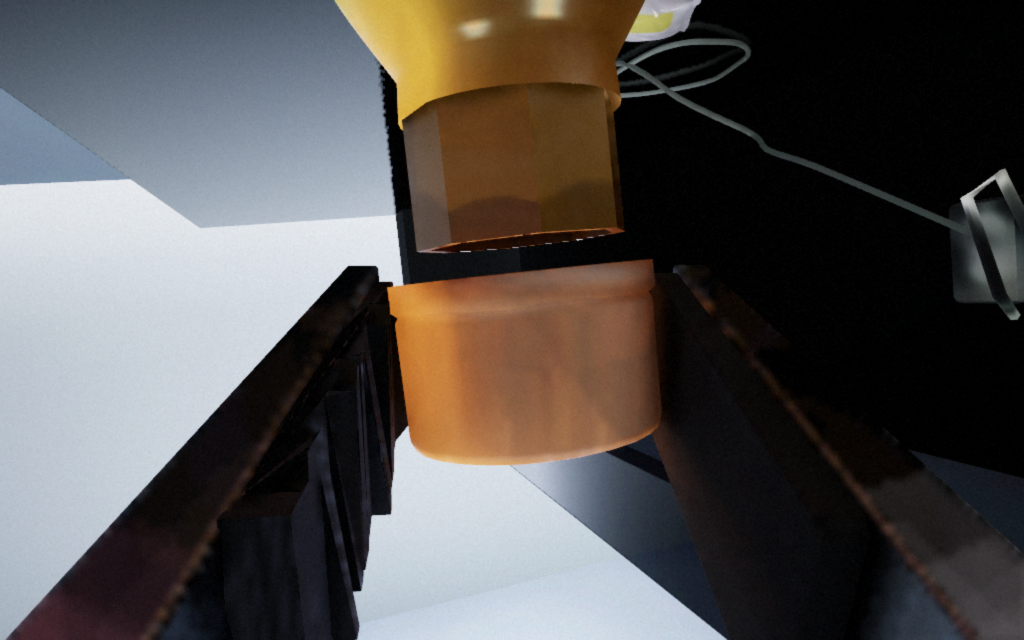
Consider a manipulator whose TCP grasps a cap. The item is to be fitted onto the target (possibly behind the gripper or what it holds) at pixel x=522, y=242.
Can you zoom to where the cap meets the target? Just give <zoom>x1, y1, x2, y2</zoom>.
<zoom>180, 50, 630, 500</zoom>
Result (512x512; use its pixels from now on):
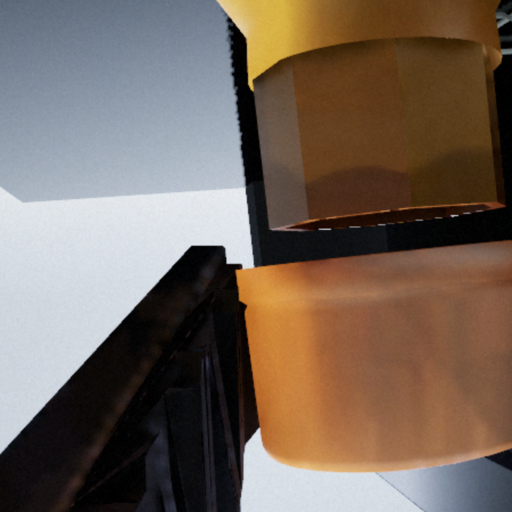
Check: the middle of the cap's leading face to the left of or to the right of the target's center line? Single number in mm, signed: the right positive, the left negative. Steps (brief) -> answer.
Leading end at [386, 254], target at [389, 219]
Gap along the axis ≈ 3.8 mm
Pushed straight on, it lands at [382, 218]
Its miss has a component of 6.9 px to the left
Scale that way ≈ 9.49 px/mm
Offset = 6.9 / 9.49 = 0.7 mm
=> -0.7
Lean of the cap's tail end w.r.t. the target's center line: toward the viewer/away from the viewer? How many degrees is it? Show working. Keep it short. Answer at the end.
Leading end at [386, 254]
10 mm back along its center line: [396, 349]
If it were straight, that would be at [395, 349]
The difference has a component of 0.1 px toward the viewer
At about 1.2 px/mm, that's 0.1 / 1.2 = 0.1 mm
Its tail end leans asin(0.1 / 10) = 1° that way, so its leading end points away from the viewer
=> 1° toward
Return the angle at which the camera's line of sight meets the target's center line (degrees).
87
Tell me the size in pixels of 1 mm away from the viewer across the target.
0.5
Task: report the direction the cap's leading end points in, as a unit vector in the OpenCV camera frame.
[-0.11, -0.99, -0.06]
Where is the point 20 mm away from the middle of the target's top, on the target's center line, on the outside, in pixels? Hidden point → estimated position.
[407, 402]
